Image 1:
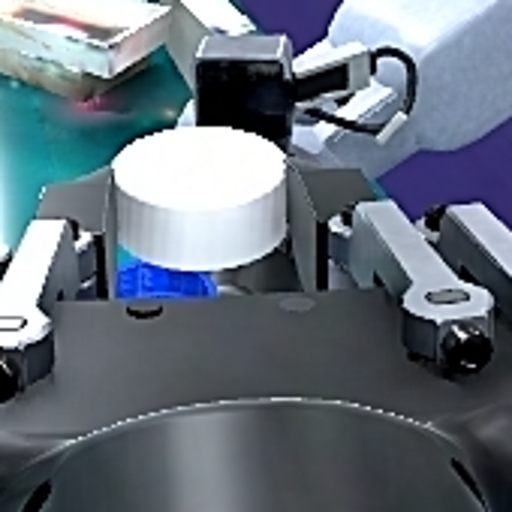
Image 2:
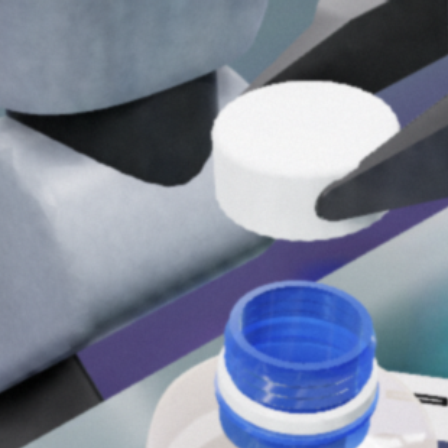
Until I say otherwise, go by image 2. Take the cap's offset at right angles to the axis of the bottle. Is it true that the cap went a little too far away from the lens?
Yes
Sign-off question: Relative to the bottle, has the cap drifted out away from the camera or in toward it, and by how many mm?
Out away from the camera, 13.3 mm
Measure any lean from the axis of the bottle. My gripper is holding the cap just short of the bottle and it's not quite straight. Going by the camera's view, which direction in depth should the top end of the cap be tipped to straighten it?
Away from the camera
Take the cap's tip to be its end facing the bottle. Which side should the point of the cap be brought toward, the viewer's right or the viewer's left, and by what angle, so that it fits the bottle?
The viewer's left, 4°
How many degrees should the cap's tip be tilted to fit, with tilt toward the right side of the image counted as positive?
-4°
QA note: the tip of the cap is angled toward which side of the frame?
Right
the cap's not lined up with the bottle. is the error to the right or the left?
to the left
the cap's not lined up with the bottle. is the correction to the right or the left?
to the right
